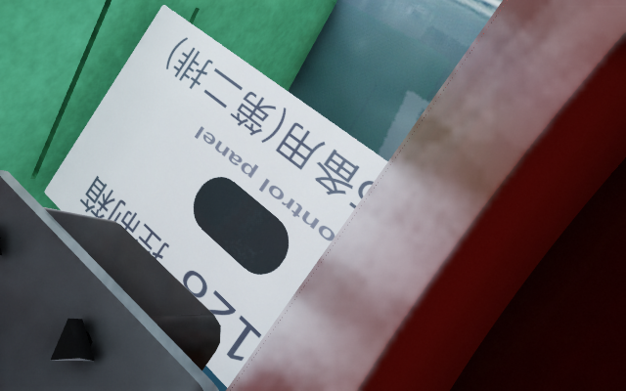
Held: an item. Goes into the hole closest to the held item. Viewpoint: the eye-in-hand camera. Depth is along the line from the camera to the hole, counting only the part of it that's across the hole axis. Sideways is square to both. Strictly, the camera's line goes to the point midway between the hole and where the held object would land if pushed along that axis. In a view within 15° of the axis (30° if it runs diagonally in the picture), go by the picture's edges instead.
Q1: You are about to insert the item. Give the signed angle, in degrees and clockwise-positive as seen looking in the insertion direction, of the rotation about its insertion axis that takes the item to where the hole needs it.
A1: -12°

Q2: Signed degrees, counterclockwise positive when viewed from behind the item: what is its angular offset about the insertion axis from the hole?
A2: -12

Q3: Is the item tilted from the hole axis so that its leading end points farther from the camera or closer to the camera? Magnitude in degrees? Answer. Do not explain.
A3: Farther, 1°

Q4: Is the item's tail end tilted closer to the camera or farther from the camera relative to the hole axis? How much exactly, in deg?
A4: Closer, 1°

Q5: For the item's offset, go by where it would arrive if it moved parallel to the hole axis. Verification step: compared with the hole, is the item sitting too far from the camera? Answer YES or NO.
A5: YES

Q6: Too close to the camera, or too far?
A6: Too far.

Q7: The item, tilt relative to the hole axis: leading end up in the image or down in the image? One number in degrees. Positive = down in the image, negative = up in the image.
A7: 1

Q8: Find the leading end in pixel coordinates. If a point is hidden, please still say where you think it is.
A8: (102, 100)

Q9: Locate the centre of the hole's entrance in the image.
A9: (73, 84)

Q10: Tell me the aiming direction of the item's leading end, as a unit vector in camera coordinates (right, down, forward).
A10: [-0.71, -0.56, 0.43]

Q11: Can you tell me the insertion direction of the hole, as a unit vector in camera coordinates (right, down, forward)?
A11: [-0.70, -0.58, 0.42]

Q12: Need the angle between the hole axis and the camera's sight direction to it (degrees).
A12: 43°

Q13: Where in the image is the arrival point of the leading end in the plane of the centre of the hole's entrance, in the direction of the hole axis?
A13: (87, 85)

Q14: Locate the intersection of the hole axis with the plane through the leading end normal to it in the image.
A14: (88, 98)

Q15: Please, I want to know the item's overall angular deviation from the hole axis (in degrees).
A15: 1°

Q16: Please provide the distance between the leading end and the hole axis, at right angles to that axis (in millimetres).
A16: 5.8 mm
